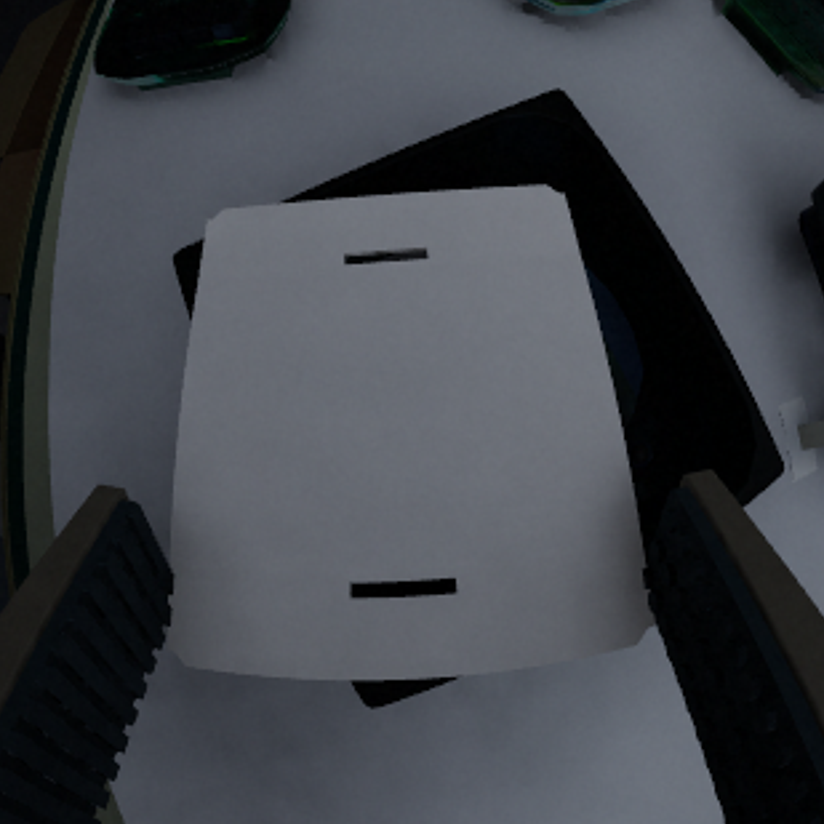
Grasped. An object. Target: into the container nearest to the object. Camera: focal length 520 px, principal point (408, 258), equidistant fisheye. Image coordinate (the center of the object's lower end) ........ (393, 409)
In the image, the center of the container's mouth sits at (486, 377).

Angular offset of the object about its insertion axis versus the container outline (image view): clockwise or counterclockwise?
clockwise
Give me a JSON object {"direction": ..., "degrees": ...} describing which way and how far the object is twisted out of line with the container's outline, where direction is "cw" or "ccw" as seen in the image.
{"direction": "cw", "degrees": 21.6}
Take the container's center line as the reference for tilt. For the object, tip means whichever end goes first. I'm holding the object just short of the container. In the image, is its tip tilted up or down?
Down
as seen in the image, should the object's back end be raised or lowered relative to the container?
it should be lowered.
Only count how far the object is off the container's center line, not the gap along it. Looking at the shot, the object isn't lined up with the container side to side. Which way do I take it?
Right
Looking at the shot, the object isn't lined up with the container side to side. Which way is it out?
Left
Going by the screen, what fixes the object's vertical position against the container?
Bring it higher
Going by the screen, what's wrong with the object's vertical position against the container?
It's low
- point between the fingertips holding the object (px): (402, 522)
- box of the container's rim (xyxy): [181, 95, 777, 699]
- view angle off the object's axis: 17.1°
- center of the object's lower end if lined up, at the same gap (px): (494, 369)
